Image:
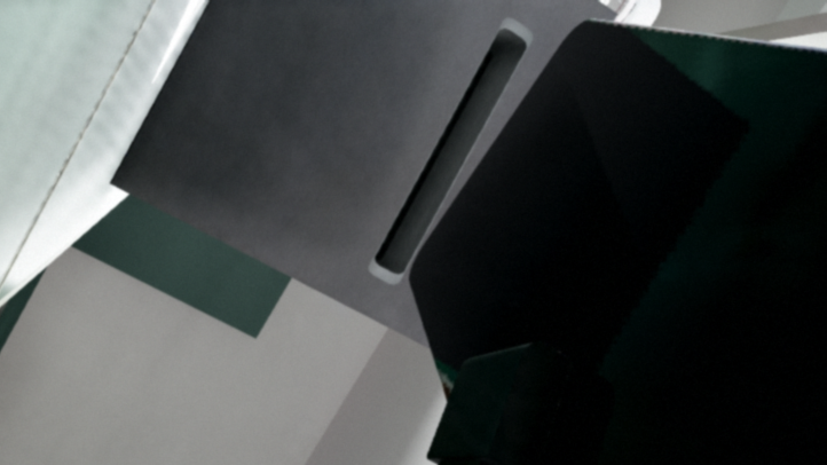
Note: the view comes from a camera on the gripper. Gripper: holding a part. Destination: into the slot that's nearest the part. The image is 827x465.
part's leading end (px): [500, 157]
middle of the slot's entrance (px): [451, 151]
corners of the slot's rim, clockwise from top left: [502, 25], [529, 43], [400, 277], [372, 261]
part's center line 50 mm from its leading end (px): [557, 210]
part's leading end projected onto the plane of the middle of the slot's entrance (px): [457, 154]
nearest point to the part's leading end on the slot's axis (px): [493, 154]
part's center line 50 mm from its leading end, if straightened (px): [596, 163]

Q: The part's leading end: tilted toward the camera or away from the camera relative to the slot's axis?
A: away

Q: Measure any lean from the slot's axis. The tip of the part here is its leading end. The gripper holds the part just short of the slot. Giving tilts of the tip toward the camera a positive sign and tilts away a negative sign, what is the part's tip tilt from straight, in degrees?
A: -8°

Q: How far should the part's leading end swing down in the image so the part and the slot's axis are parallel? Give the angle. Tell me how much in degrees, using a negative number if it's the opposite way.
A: +11

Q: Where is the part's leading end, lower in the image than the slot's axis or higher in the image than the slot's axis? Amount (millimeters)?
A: lower, 0.6 mm

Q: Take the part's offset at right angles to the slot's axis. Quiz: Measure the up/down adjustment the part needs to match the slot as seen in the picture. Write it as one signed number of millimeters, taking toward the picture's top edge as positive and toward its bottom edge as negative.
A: +0.6 mm

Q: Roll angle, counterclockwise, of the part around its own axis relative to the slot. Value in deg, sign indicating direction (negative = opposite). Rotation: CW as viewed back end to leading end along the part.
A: -2

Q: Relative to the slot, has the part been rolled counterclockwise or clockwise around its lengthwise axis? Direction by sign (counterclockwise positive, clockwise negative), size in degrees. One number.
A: -2

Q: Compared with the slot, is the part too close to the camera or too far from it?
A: Too far
